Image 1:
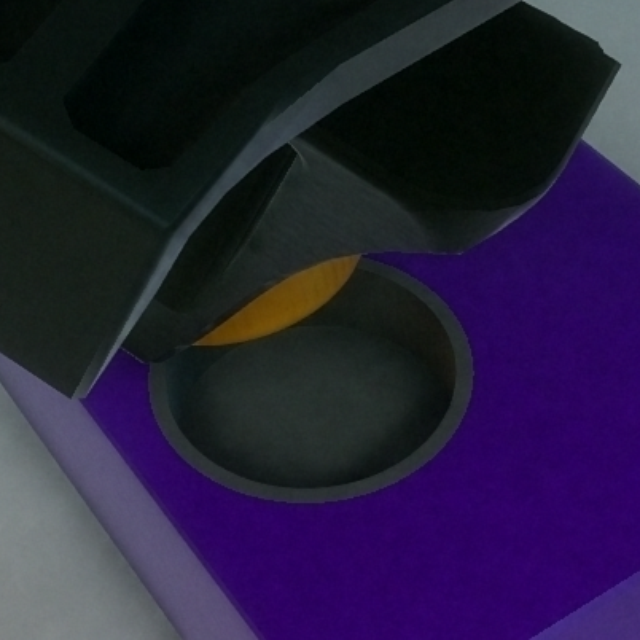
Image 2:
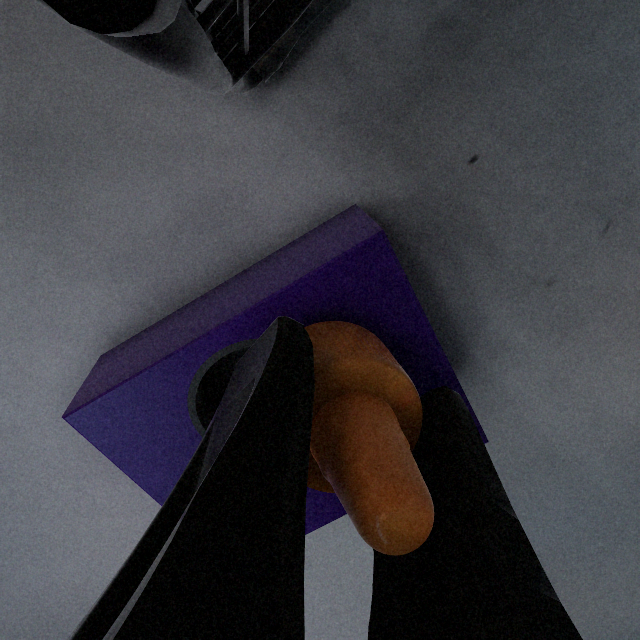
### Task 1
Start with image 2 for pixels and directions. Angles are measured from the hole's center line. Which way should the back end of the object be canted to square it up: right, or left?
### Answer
It should be canted left.
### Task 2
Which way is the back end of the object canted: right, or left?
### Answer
It's canted right.
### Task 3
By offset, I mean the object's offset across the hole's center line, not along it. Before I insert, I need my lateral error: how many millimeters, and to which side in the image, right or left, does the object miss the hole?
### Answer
16 mm, right
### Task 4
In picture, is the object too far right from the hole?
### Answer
Yes
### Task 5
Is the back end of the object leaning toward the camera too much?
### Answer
Yes
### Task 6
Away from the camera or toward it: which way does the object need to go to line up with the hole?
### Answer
away
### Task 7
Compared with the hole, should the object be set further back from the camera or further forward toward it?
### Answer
Further back
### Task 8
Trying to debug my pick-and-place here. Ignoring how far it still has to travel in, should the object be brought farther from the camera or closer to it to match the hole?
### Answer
Farther
